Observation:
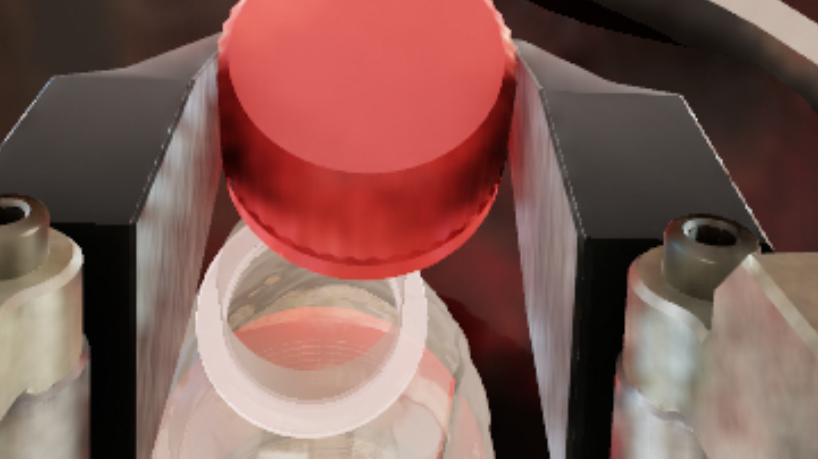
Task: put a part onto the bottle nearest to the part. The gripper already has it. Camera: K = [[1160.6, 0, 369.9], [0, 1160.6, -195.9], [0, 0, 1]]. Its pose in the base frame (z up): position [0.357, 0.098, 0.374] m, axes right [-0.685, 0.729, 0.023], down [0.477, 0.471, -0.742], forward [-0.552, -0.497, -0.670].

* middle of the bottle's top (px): (312, 309)
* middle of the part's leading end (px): (362, 144)
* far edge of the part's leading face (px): (361, 29)
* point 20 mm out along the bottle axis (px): (310, 239)
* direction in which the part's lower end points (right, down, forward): [-0.03, 0.74, 0.67]
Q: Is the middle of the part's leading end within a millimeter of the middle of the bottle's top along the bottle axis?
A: no
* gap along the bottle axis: 49 mm
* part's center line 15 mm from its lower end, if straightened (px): (365, 62)
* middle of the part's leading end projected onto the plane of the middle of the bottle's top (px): (356, 340)
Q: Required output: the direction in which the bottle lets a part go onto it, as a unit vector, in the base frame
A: [0.00, 0.00, -1.00]
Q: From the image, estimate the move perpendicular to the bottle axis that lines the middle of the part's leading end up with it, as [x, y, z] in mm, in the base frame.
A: [1.2, -7.3, 0.0]
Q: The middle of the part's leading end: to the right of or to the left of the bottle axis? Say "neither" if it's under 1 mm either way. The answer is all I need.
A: right
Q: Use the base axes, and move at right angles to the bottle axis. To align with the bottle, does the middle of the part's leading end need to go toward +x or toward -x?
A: +x
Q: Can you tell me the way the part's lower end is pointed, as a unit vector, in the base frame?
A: [0.00, -0.01, -1.00]
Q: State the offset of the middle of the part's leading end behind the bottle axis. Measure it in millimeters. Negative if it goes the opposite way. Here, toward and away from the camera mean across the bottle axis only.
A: -4
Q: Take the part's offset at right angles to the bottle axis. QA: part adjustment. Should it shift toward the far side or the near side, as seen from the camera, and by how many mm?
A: Far side, 4 mm
